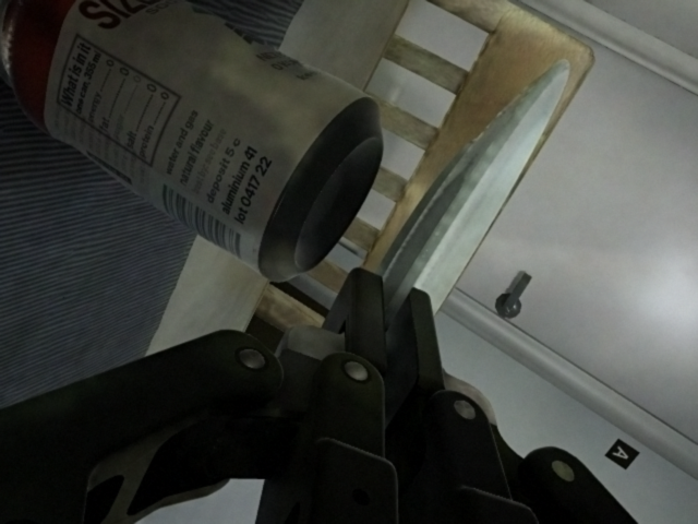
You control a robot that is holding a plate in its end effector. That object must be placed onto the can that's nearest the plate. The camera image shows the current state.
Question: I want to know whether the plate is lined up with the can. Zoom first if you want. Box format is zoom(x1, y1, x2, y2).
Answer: zoom(220, 60, 620, 460)
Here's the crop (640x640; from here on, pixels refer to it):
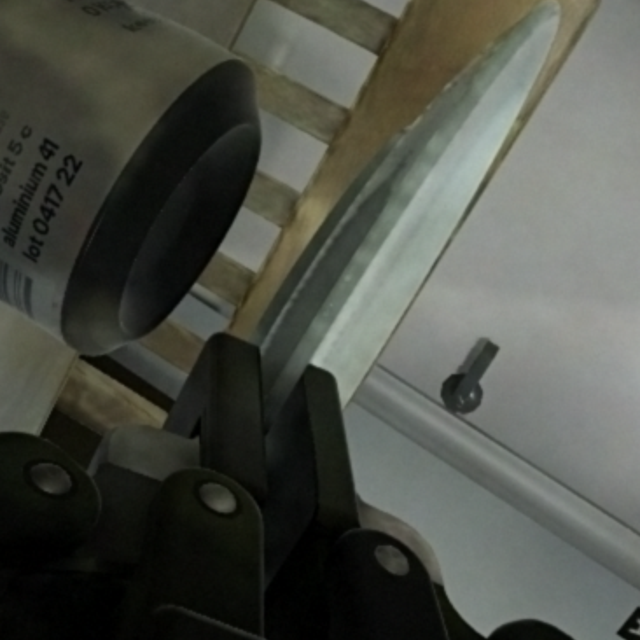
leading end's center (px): [310, 296]
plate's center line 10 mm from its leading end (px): [353, 323]
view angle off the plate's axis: 82 degrees
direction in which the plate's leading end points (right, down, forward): [-0.82, -0.53, 0.20]
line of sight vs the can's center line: 75 degrees
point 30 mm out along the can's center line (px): [314, 320]
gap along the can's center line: 26 mm
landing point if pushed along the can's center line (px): [205, 229]
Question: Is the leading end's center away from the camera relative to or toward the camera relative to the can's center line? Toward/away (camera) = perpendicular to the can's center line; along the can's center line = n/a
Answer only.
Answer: away
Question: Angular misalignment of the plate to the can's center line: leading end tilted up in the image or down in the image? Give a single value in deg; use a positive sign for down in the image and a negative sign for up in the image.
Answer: 1
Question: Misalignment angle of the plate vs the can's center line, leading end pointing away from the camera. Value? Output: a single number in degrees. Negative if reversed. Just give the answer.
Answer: 0
